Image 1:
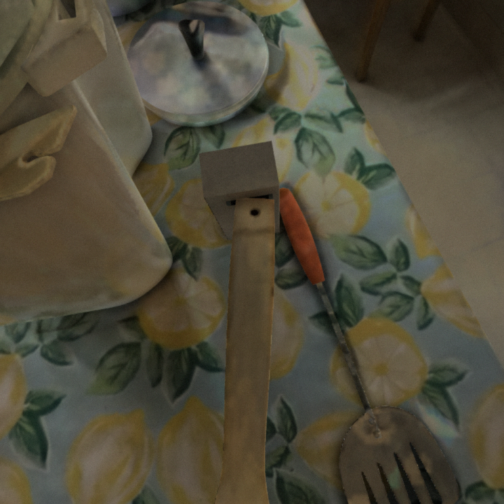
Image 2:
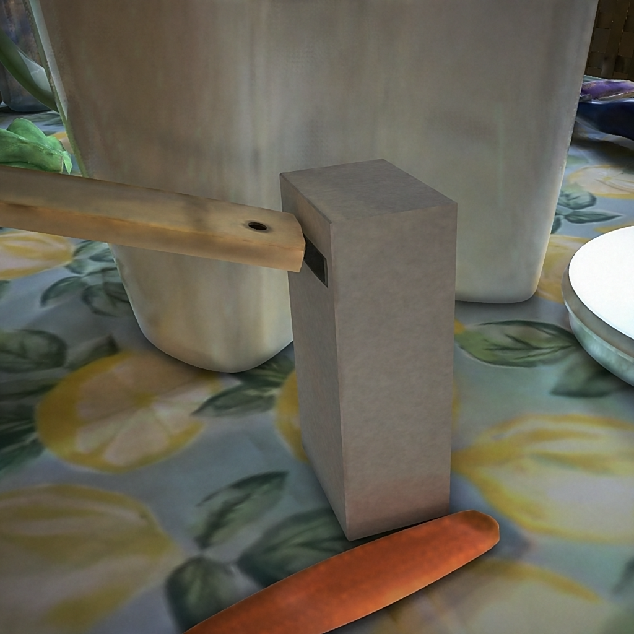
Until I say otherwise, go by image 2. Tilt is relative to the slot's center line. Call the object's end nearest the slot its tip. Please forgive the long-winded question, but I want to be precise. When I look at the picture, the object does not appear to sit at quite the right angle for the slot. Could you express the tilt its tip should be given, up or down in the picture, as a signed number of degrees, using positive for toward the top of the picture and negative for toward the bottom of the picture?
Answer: +18°

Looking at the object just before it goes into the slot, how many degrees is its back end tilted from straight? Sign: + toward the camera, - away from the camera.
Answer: -2°

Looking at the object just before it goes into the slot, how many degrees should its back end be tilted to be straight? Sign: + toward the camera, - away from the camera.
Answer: +2°

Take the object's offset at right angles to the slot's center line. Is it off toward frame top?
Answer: Yes

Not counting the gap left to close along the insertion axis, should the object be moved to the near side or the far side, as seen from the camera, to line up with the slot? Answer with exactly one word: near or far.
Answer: far

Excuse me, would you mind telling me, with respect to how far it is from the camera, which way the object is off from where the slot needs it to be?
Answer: Too near the camera
